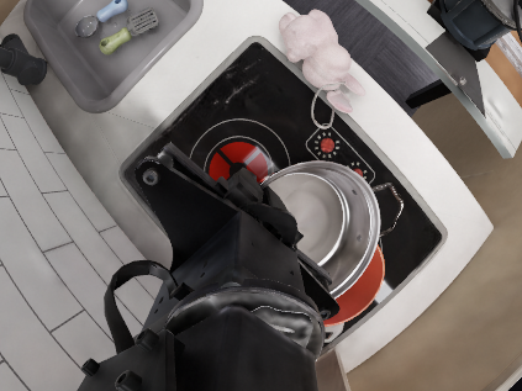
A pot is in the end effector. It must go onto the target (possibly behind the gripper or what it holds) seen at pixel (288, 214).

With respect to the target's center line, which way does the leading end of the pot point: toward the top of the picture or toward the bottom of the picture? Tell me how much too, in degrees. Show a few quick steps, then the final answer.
Leading end at (293, 227)
30 mm back along its center line: (309, 246)
If it were straight, that would be at (296, 239)
The difference has a component of 7.7 px toward the bottom of the picture
At about 1.65 px/mm, that's 7.7 / 1.65 = 4.7 mm
Its rear end leans asin(4.7 / 30) = 9° that way, so its leading end points toward the top of the picture
So: 9 degrees up

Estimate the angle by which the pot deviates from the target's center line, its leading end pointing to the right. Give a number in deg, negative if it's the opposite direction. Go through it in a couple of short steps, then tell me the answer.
Leading end at (293, 227)
30 mm back along its center line: (309, 246)
If it were straight, that would be at (296, 239)
The difference has a component of 13.1 px to the right
At about 1.73 px/mm, that's 13.1 / 1.73 = 7.6 mm
Its rear end leans asin(7.6 / 30) = 15° that way, so its leading end points to the left
So: -15
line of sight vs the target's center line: 11 degrees

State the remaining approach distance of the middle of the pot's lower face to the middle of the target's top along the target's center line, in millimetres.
Can't tell exactly when looking along the axis: probably 35 to 61 mm. A side view would settle it.
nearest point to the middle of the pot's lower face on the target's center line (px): (293, 229)
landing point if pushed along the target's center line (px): (288, 213)
